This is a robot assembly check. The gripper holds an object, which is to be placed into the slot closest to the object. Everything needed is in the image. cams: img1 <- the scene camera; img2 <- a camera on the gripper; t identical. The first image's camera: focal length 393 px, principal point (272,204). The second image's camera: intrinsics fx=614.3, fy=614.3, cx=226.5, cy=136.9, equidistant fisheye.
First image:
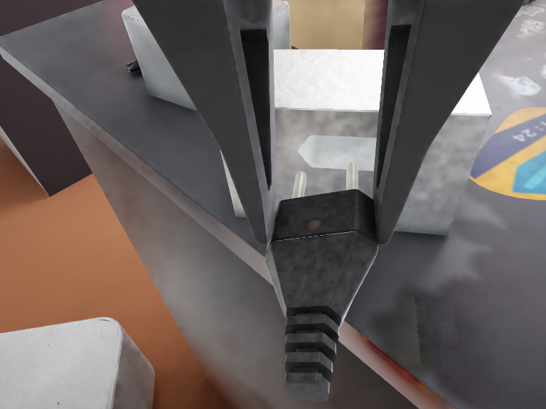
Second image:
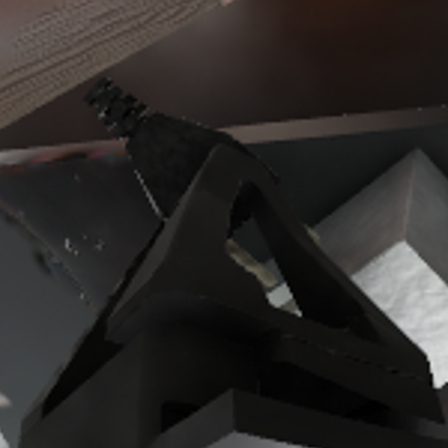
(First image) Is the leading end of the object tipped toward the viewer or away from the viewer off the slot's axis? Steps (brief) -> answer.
If it were straight, the object would be seen about 41° from end-on
It's seen about 38° from end-on
Its back end leans 41 - 38 = 3° toward the viewer, so its leading end points away from the viewer
Final answer: Away
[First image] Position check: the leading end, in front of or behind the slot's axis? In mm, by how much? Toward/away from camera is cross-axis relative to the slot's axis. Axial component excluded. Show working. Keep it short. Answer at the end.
The first image: leading end at (326,168), slot at (345,153)
The second image: leading end at (295,264), slot at (286,291)
Let g be the gap along the axis, d the offset away from the first image's camera, and s the offset to the right in the first image
s ≈ -6.1 mm
In the first image it looks 6.1 mm out along the axis: 0.63 g + 0.78 d + 0.03 s = 6.1
In the second image it looks 3.6 mm out along the axis: 0.96 g + 0.21 d + 0.18 s = 3.6
Solving: g = 3.8 mm, d = 5.0 mm
Final answer: Behind, 5.0 mm
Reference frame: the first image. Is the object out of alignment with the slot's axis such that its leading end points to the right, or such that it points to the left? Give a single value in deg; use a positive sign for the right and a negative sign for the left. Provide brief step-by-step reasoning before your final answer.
Leading end at (326,168)
50 mm back along its center line: (316,280)
If it were straight, that would be at (308,284)
The difference has a component of 8.0 px to the right
At about 3.62 px/mm, that's 8.0 / 3.62 = 2.2 mm
Its back end leans asin(2.2 / 50) = 3° that way, so its leading end points to the left
Final answer: -3
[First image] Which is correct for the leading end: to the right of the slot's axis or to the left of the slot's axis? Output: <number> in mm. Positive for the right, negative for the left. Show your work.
Leading end at (326,168), slot at (345,153)
Gap along the axis ≈ 3.8 mm
Pushed straight in, it lands at (327,162)
Its miss has a component of 16.9 px to the left
Scale that way ≈ 2.75 px/mm
Offset = 16.9 / 2.75 = 6.1 mm
Final answer: -6.1
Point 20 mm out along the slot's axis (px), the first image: (341,191)
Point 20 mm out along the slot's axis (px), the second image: (240,246)
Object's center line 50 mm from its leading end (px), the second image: (170,156)
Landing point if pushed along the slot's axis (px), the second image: (304,272)
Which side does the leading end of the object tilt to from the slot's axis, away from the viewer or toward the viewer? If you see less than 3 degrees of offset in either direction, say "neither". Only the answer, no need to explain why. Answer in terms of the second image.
neither
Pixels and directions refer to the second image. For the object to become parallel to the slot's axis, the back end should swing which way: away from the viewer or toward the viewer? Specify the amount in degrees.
Away, 1 degree
